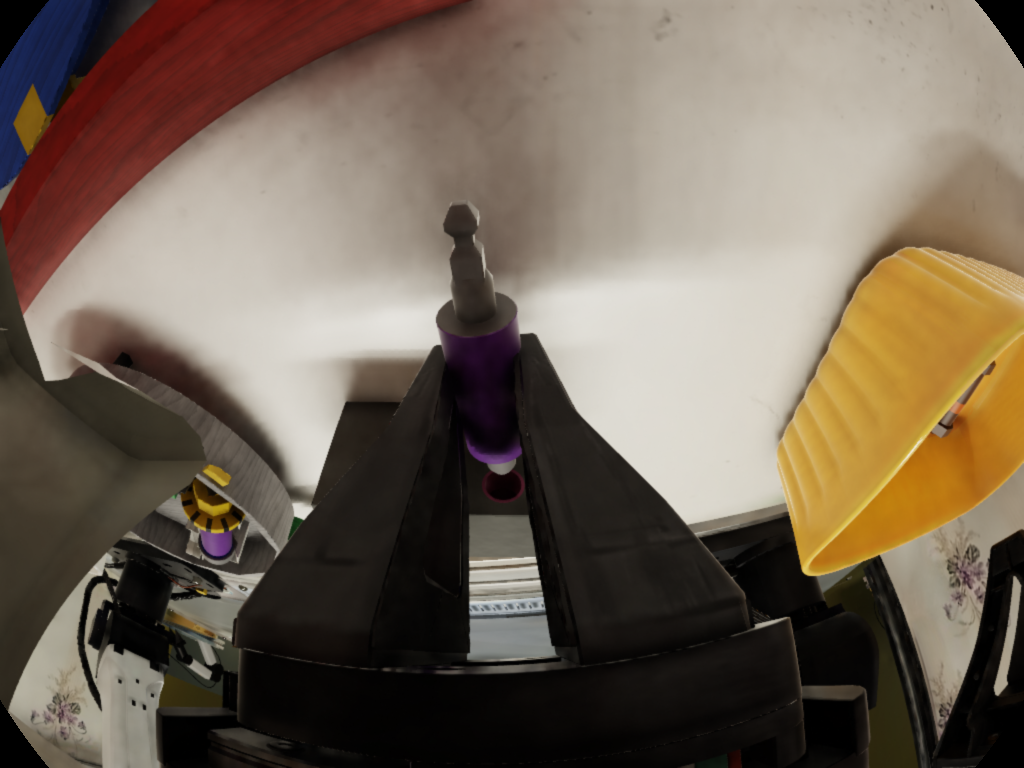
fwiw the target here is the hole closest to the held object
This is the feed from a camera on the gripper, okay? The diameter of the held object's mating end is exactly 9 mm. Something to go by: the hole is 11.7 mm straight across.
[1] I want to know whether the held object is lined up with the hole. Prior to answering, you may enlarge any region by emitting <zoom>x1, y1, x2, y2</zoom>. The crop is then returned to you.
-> <zoom>440, 370, 590, 520</zoom>
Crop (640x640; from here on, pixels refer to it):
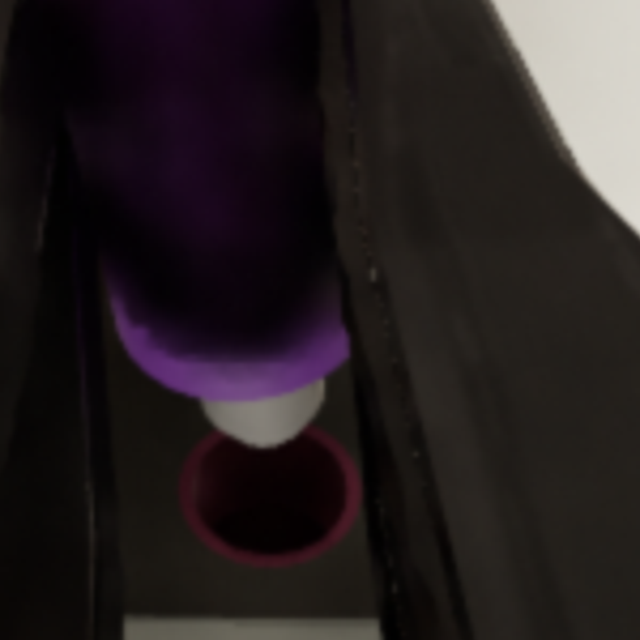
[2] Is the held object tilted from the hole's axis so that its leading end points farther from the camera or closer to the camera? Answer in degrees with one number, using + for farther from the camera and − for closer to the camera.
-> 1.3
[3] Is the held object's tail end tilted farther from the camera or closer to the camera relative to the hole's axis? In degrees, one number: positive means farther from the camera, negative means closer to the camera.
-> -1.3
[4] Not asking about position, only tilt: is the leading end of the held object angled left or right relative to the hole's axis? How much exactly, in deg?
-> 6.5° right
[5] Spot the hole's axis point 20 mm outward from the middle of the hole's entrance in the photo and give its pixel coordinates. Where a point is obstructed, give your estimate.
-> x=274, y=324
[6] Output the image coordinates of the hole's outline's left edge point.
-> x=192, y=486
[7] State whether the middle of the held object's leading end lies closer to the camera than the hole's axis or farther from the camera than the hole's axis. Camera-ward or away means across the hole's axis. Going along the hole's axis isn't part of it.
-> farther
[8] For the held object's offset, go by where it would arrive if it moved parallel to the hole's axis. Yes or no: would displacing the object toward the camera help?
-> Yes
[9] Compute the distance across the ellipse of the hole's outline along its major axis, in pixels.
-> 155
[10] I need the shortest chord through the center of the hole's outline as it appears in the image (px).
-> 127
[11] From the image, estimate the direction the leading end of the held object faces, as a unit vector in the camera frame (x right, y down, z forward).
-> [0.08, 0.72, 0.69]
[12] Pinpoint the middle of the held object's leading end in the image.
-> x=266, y=413
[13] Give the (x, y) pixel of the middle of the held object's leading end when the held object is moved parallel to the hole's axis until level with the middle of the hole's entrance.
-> x=265, y=459
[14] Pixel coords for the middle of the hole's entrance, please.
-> x=269, y=489
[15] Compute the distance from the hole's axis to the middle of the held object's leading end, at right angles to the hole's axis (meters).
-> 0.0028
